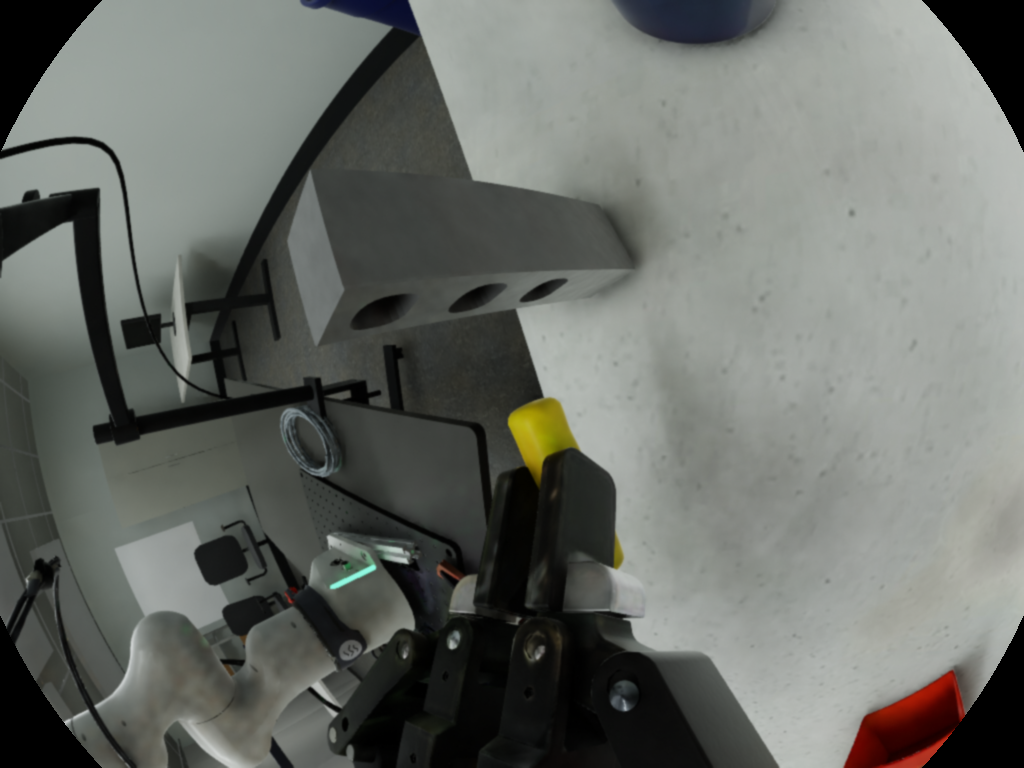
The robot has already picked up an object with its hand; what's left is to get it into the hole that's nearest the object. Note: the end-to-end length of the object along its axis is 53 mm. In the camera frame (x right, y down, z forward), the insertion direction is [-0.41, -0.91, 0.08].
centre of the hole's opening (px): x=478, y=298
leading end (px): x=529, y=403
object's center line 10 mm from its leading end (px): x=545, y=439
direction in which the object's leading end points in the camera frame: [-0.41, -0.91, 0.00]
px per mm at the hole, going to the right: 3.9
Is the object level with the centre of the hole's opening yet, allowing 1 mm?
no
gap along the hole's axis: 29.7 mm
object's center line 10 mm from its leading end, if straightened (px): x=545, y=439
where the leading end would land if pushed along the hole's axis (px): x=482, y=300
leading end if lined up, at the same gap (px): x=526, y=404
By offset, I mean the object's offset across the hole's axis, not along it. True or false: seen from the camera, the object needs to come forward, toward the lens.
True
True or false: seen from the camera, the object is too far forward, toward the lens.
False
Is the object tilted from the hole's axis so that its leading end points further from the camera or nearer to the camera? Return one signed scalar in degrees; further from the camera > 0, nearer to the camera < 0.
-5
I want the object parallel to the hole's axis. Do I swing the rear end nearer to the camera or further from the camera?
nearer
